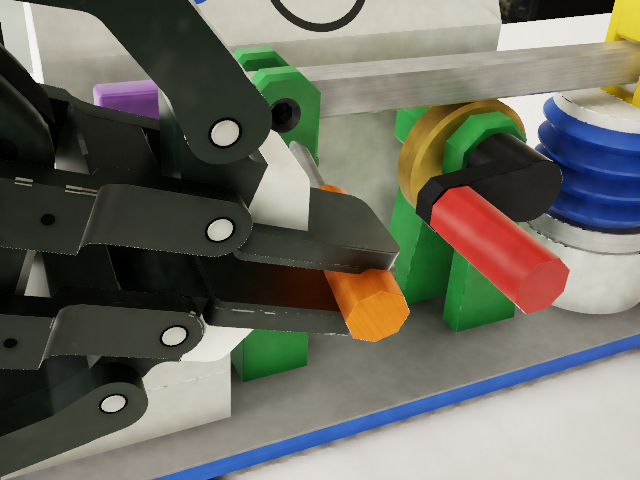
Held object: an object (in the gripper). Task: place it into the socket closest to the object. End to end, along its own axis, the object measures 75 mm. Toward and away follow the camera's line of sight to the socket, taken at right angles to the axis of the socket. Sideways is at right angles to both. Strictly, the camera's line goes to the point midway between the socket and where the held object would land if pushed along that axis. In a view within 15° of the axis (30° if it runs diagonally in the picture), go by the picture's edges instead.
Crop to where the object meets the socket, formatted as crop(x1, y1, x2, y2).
crop(250, 40, 410, 200)
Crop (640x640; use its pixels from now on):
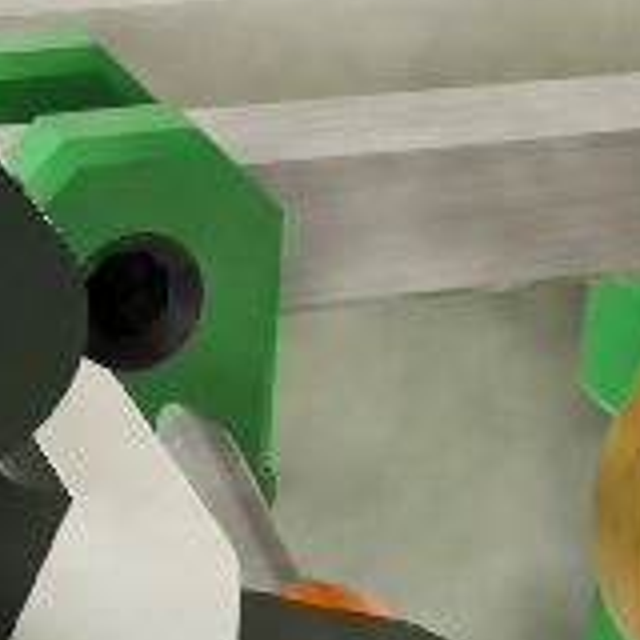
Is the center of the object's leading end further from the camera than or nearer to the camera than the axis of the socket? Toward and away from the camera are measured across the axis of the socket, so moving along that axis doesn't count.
further
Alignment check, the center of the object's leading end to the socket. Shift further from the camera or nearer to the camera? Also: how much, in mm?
nearer, 6 mm
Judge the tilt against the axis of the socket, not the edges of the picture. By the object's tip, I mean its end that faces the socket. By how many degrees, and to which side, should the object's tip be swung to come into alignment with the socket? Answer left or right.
9 degrees, left
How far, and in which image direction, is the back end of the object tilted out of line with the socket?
9° to the left
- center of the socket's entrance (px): x=134, y=303
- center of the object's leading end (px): x=175, y=420
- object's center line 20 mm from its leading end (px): x=246, y=564
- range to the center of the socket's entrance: 21.8 cm
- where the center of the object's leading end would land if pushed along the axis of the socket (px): x=146, y=389
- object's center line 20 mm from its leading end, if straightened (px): x=292, y=543
